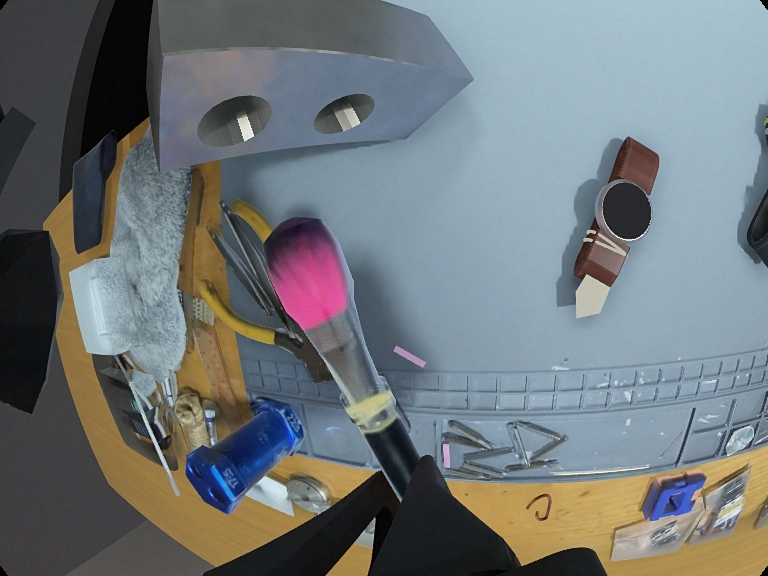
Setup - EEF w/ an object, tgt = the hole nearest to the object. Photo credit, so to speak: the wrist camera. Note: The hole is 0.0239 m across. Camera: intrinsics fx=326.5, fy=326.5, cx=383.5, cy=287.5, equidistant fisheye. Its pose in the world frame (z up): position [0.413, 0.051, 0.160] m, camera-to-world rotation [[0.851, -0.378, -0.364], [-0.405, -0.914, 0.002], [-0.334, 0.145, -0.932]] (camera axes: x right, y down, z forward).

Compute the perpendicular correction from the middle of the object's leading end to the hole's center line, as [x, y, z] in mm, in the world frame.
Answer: [1.5, 0.0, 10.9]
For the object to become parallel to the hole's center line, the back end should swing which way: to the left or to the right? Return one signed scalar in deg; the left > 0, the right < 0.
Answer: 1
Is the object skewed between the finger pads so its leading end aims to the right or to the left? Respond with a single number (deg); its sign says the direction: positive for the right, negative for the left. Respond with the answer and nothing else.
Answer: 3
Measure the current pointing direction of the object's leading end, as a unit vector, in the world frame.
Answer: [0.05, 0.99, 0.09]
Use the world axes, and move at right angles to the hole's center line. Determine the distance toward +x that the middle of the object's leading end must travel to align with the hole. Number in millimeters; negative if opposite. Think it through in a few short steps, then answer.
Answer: Move to the right ≈ -4.8 mm, along [0.83, 0.00, -0.56]
Move away from the viewer ≈ -9.8 mm, along [-0.56, 0.00, -0.83]
x: -4.8 × 0.83 + -9.8 × -0.56 = 1.5 mm
Answer: 1.5
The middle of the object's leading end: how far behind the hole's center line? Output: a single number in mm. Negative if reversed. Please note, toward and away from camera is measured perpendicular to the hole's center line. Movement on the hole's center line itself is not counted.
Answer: 9.8
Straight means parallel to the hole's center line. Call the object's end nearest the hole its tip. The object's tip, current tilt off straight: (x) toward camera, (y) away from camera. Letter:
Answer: x
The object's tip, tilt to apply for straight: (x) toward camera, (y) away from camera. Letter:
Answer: y
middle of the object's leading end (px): [288, 221]
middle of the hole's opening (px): [235, 122]
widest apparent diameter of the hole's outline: 79 px
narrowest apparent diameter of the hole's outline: 45 px
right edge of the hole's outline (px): [272, 109]
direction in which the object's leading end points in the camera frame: [-0.39, -0.91, -0.10]
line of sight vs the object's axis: 79°
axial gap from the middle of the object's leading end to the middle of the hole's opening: 33.9 mm
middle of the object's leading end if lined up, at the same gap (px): [268, 218]
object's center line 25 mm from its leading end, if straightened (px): [320, 298]
